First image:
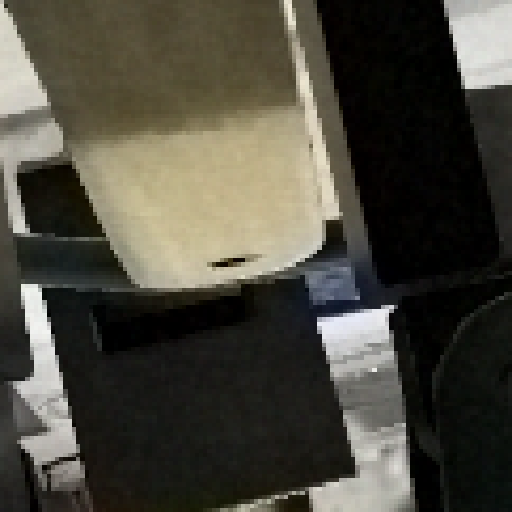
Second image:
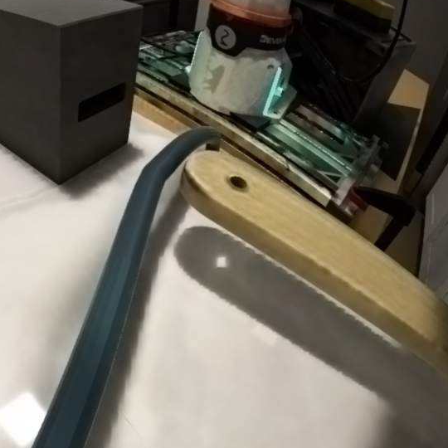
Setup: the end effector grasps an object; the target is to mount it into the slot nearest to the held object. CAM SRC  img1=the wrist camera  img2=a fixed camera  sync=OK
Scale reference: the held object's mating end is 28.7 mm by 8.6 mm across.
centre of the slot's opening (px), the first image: (173, 312)
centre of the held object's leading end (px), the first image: (228, 256)
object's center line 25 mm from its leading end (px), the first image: (219, 226)
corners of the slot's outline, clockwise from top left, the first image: (87, 305), (246, 268), (259, 317), (99, 355)
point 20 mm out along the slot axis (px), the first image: (172, 297)
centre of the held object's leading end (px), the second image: (186, 164)
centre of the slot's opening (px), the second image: (103, 101)
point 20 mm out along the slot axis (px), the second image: (142, 120)
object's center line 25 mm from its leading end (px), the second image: (250, 202)
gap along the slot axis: 46.4 mm
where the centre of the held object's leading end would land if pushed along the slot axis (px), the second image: (87, 110)
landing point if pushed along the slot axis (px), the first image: (222, 296)
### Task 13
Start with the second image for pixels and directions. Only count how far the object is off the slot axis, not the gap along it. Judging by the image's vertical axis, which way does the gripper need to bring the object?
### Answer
Up
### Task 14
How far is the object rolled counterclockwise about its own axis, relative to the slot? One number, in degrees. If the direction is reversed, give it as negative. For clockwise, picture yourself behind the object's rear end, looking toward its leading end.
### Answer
-3
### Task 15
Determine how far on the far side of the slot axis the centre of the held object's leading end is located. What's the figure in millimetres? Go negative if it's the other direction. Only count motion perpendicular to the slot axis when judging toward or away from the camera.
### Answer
-7.0
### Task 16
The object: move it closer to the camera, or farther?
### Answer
Farther
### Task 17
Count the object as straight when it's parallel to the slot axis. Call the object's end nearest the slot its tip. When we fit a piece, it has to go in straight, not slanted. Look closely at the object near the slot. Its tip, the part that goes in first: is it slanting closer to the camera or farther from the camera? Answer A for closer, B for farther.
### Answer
A
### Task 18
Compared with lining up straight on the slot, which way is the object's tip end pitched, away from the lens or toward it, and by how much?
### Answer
Toward the lens, 4°
